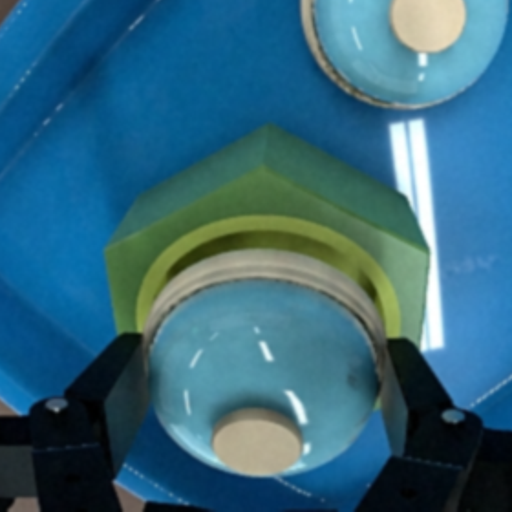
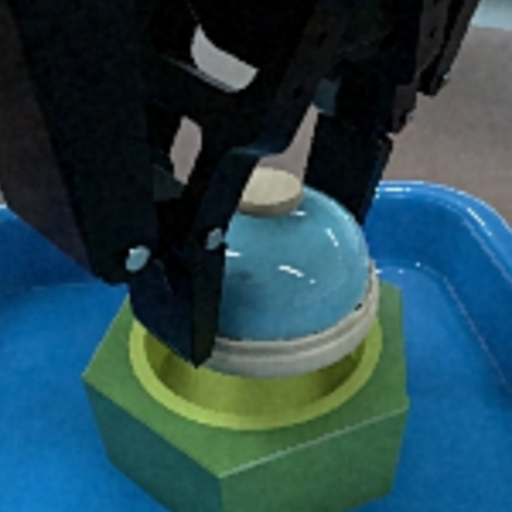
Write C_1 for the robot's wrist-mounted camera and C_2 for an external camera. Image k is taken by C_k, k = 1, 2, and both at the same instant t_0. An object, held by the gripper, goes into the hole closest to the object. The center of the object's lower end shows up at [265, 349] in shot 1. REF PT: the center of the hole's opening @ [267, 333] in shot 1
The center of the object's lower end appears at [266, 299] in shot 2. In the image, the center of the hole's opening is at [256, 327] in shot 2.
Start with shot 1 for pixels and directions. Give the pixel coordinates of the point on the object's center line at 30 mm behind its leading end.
[258, 423]
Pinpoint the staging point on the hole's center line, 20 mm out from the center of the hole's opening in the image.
[263, 374]
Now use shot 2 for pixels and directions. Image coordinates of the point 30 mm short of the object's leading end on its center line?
[264, 214]
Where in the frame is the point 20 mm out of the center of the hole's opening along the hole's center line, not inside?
[254, 278]
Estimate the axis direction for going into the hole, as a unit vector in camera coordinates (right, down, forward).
[-0.01, 0.79, 0.61]
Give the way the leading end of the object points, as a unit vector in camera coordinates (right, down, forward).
[-0.02, 0.79, 0.61]
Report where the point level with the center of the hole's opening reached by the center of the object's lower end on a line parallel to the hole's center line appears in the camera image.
[267, 333]
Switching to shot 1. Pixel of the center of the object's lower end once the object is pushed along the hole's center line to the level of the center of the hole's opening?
[267, 321]
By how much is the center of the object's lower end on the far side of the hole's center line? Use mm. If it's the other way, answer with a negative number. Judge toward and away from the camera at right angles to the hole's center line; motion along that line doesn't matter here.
-4.5
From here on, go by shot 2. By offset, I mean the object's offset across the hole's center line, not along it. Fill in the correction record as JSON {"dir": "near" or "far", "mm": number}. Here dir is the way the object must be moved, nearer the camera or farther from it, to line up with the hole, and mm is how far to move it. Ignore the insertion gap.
{"dir": "far", "mm": 3.1}
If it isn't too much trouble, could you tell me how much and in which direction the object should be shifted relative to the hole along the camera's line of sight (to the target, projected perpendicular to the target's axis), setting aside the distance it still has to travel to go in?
3.1 mm away from the camera
